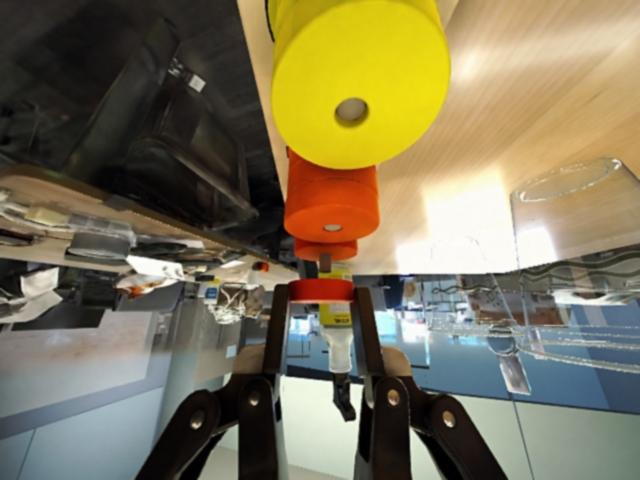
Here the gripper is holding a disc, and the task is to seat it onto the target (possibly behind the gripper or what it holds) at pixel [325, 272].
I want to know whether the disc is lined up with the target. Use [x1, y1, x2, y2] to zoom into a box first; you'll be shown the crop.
[280, 240, 380, 340]
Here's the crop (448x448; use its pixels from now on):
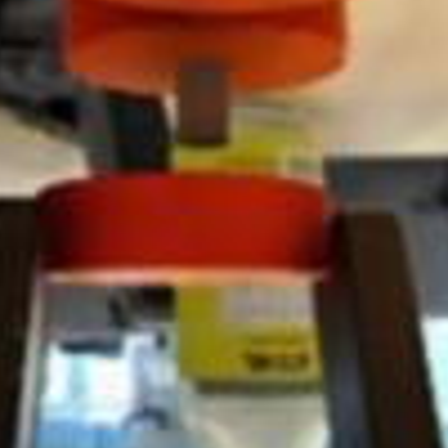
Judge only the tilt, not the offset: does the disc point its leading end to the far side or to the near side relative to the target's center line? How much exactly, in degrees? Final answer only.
1° to the far side
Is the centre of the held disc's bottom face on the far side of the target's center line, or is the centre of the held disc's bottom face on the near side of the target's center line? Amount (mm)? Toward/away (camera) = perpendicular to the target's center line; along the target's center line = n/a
Unclear from this view: probably between 8.0 mm to the near side and 6.0 mm to the far side. A closer look or another angle would help.
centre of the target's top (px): (203, 145)
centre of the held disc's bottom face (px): (182, 193)
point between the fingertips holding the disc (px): (184, 224)
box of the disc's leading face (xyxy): [35, 170, 329, 211]
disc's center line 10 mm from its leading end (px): (182, 276)
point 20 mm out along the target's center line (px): (205, 313)
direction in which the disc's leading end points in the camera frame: [0.00, -0.94, 0.33]
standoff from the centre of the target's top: 5.7 mm
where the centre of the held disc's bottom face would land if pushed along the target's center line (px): (182, 149)
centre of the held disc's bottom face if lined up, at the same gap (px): (204, 191)
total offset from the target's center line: 3.7 mm
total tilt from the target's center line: 1°
